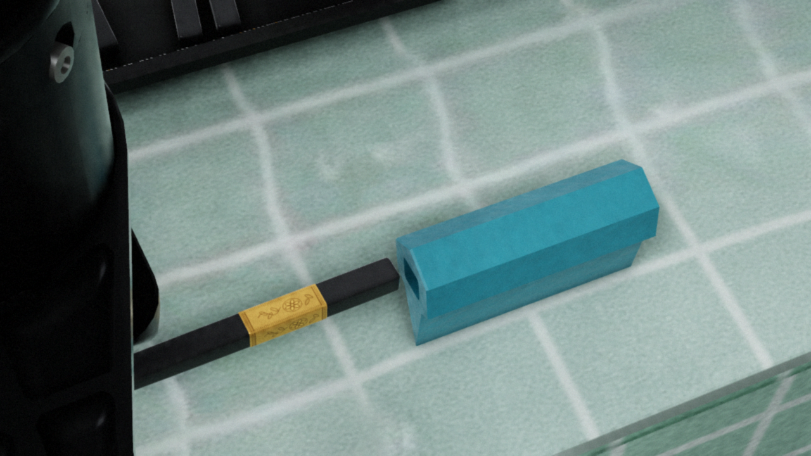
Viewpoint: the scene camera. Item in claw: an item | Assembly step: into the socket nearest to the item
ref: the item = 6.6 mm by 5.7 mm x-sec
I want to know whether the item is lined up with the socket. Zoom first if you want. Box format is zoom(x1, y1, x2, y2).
zoom(260, 180, 440, 360)
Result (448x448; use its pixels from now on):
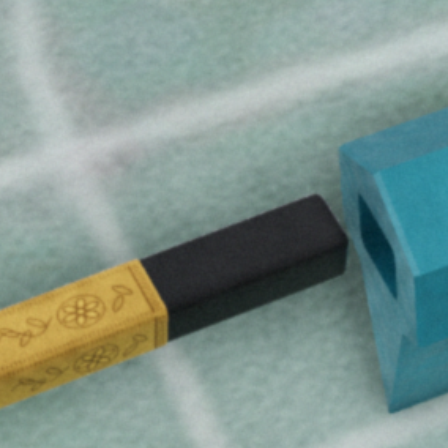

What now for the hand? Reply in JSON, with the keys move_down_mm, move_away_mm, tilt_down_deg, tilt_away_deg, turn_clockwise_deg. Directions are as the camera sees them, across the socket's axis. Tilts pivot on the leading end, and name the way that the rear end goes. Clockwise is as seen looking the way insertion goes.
{"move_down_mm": 2.5, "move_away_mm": 0.9, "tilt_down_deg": -1, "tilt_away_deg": 5, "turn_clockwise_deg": -6}

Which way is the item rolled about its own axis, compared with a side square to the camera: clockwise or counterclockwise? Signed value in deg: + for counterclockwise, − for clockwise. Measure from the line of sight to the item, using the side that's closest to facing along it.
33

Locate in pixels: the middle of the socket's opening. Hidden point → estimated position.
(377, 246)

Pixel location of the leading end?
(335, 231)

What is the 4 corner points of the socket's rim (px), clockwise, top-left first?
(357, 188), (394, 251), (397, 305), (361, 241)

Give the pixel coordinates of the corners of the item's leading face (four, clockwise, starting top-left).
(321, 186), (353, 239), (350, 276), (318, 223)

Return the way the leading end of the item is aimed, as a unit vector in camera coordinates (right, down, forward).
[0.89, -0.33, 0.32]

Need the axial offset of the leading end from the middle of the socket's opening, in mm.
3 mm
